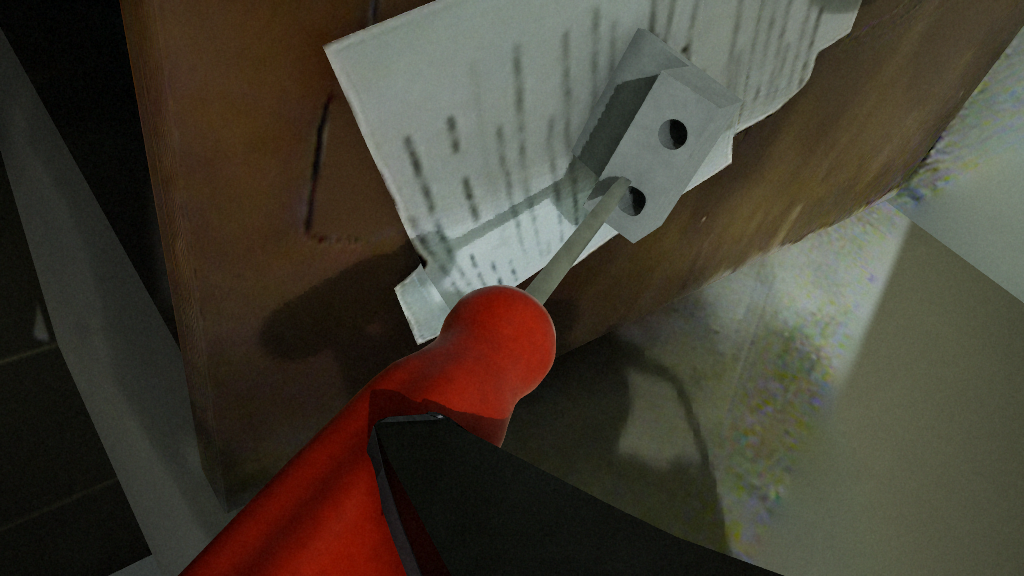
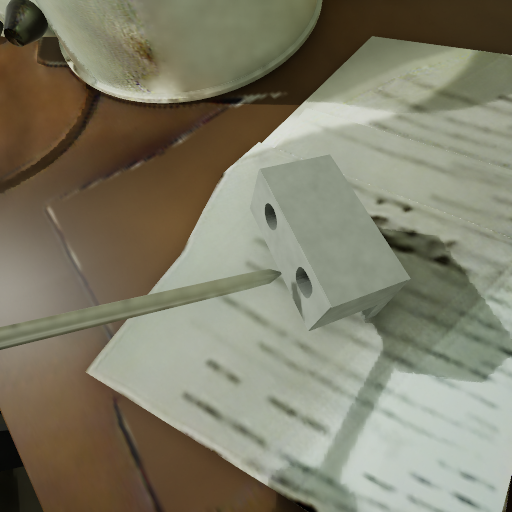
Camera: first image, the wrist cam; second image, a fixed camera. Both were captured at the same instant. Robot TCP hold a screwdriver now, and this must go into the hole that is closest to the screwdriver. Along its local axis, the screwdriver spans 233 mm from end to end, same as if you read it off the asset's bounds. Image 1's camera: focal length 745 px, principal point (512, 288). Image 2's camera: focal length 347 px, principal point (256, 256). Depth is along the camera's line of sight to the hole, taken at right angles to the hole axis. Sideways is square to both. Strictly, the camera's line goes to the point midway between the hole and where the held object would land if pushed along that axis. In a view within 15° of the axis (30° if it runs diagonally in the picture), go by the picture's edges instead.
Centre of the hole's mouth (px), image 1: (631, 201)
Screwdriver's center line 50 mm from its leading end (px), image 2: (142, 305)
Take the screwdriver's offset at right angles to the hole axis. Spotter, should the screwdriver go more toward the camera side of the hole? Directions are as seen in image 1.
No
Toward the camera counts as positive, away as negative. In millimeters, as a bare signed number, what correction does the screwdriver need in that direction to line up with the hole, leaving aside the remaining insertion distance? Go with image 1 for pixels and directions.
-4.2
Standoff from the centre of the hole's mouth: 4.4 mm
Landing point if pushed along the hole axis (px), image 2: (291, 270)
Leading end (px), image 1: (627, 179)
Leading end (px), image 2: (280, 273)
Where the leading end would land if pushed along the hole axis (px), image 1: (631, 177)
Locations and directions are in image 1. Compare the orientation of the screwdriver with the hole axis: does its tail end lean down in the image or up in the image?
Down
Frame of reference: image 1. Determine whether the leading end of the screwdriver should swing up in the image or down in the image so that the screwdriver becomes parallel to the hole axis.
Down
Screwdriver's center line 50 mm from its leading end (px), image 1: (592, 223)
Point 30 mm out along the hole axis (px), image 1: (598, 218)
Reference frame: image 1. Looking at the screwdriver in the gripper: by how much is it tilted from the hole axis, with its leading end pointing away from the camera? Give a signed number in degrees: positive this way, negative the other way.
6
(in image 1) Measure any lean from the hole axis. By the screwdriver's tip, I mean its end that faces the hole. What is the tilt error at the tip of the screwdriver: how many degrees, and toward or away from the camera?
6° away from the camera
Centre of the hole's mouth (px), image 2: (303, 282)
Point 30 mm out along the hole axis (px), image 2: (223, 309)
